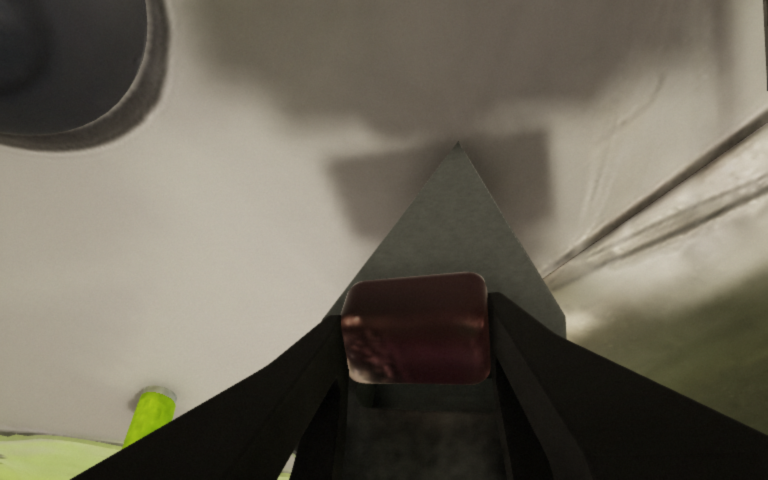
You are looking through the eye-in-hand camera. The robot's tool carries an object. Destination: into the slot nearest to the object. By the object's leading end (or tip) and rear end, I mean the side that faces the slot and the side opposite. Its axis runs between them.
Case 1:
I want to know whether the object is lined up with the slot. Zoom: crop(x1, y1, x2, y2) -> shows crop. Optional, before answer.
crop(310, 150, 640, 480)
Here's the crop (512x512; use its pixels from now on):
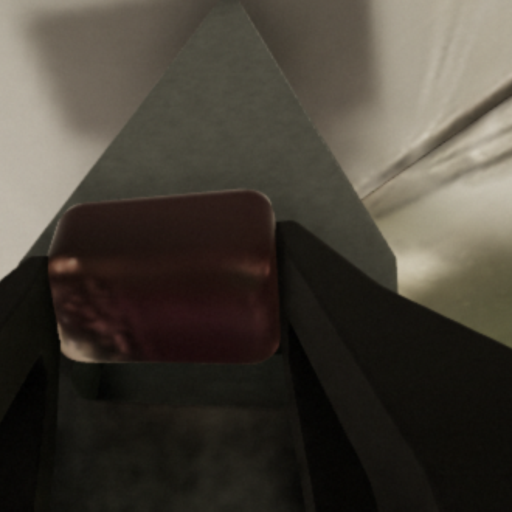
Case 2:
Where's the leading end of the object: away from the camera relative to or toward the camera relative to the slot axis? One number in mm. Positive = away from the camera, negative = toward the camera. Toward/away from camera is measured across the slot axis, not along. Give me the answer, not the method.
+2.1
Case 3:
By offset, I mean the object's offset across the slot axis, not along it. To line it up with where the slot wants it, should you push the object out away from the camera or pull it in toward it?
Pull in
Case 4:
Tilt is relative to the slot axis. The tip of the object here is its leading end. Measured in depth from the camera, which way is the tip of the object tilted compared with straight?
Toward the camera
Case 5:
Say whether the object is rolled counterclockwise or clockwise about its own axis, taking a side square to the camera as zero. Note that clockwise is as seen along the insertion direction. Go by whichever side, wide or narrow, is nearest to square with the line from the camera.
Clockwise
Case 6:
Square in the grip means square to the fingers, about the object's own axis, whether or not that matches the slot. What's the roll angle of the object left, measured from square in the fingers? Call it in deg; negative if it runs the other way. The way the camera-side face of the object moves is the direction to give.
+9.4
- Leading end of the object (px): [172, 332]
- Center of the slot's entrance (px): [184, 356]
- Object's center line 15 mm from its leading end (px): [151, 260]
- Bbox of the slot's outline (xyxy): [65, 309, 302, 409]
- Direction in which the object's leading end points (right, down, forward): [0.23, 0.78, 0.58]
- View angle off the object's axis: 43.3°
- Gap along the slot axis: 3.8 mm
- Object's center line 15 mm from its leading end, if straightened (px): [151, 274]
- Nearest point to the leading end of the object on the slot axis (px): [179, 343]
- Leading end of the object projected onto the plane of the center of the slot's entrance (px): [177, 346]
